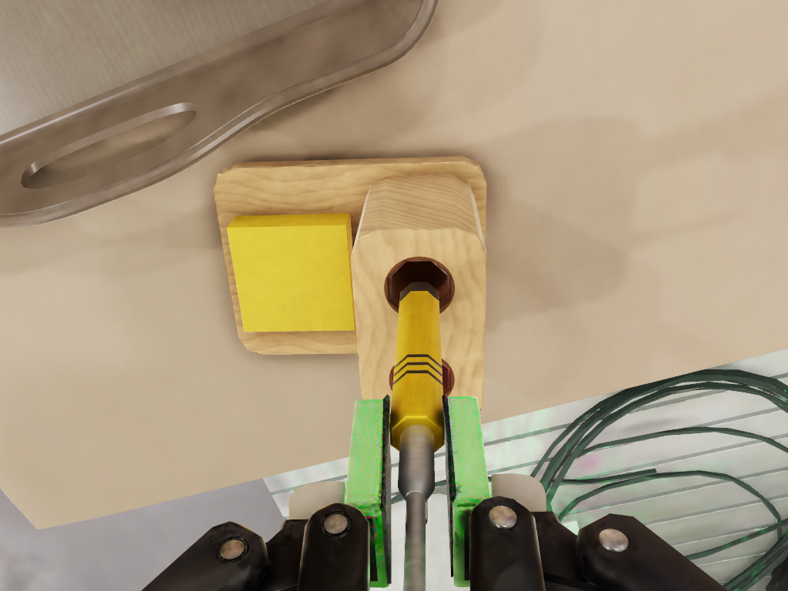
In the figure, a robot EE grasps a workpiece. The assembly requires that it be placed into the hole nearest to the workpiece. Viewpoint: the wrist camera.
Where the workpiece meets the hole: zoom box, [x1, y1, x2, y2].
[350, 220, 510, 380]
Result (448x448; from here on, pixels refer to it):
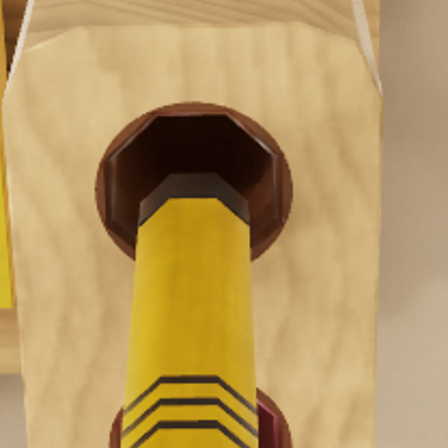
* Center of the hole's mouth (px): (193, 192)
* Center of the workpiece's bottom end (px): (194, 218)
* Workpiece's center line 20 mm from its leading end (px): (193, 297)
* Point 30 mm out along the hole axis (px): (191, 315)
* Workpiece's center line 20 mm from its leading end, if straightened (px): (193, 300)
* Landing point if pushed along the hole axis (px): (194, 203)
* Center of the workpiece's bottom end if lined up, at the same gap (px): (193, 207)
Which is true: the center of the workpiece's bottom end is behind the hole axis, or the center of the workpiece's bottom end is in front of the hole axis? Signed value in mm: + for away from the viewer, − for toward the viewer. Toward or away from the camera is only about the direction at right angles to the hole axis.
1.5
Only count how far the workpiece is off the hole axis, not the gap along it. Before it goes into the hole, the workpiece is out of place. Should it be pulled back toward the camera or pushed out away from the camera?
Pulled back
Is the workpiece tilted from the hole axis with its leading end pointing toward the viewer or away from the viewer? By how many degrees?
Away, 1°
